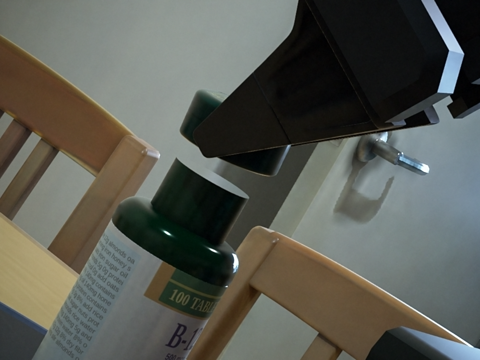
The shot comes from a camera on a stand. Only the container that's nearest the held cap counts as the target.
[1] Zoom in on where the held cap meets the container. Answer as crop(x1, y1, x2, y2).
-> crop(120, 70, 290, 240)
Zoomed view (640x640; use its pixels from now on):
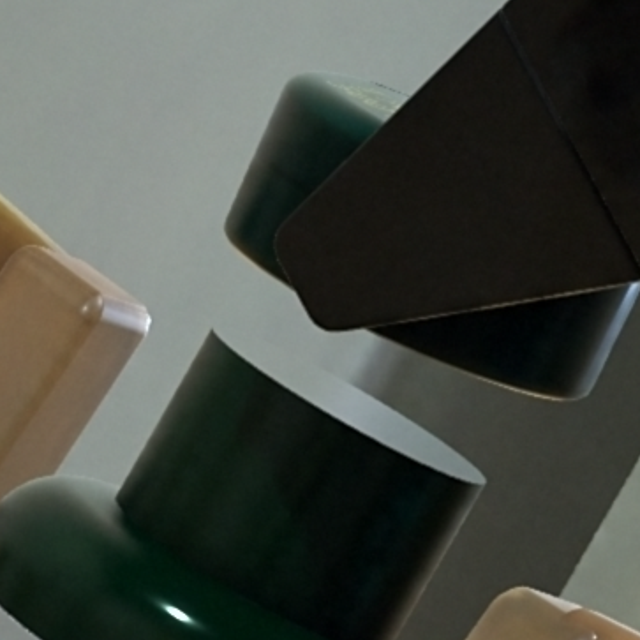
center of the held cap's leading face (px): (404, 314)
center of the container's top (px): (349, 403)
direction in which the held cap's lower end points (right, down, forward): [-0.42, 0.89, 0.17]
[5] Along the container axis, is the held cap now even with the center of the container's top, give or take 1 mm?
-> no
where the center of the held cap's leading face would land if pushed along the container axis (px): (351, 405)
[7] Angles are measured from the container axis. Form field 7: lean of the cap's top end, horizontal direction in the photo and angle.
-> Left, 5°
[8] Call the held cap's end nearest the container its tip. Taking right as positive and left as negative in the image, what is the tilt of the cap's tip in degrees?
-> 5°
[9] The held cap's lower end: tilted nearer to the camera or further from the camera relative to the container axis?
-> further
